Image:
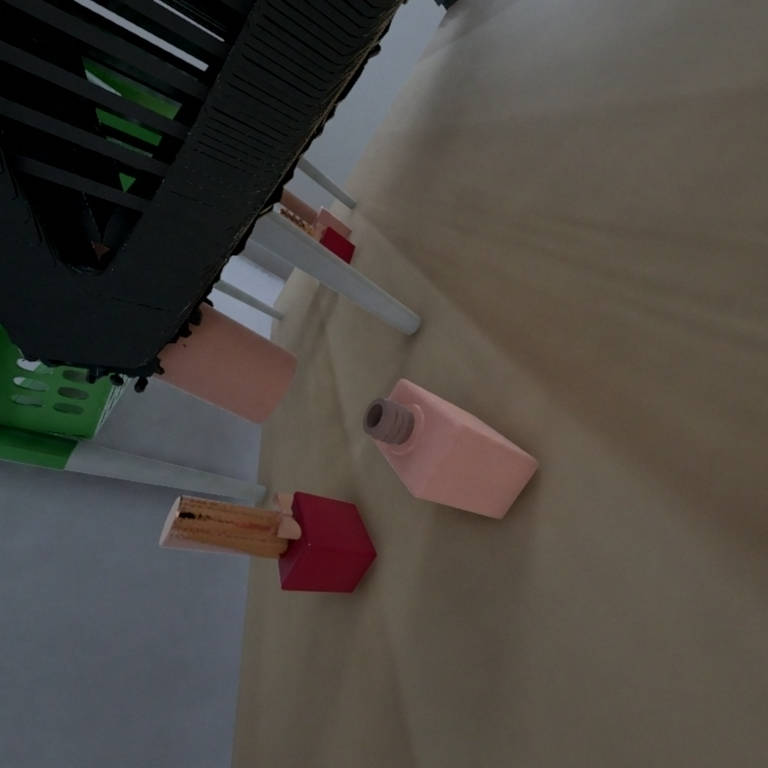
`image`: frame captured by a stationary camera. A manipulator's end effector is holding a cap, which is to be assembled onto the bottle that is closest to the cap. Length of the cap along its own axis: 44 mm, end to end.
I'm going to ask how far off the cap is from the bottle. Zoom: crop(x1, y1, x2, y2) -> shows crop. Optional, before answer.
crop(120, 270, 400, 550)
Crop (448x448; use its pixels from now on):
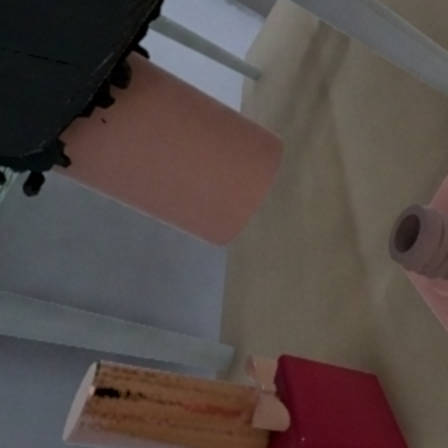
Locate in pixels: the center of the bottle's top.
[407, 233]
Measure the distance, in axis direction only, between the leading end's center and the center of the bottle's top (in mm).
26
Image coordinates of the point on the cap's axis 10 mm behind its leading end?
[176, 152]
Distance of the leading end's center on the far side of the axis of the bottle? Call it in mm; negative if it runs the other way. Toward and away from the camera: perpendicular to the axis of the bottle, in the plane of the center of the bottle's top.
1
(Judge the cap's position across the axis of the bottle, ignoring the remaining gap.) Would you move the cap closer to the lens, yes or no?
Yes
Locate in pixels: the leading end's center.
[246, 189]
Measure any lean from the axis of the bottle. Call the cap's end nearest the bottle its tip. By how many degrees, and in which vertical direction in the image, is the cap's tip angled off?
6° down
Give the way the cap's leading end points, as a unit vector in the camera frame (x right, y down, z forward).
[0.71, 0.47, 0.52]
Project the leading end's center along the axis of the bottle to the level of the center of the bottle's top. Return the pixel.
[396, 247]
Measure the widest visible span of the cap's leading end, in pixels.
128
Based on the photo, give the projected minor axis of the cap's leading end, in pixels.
35
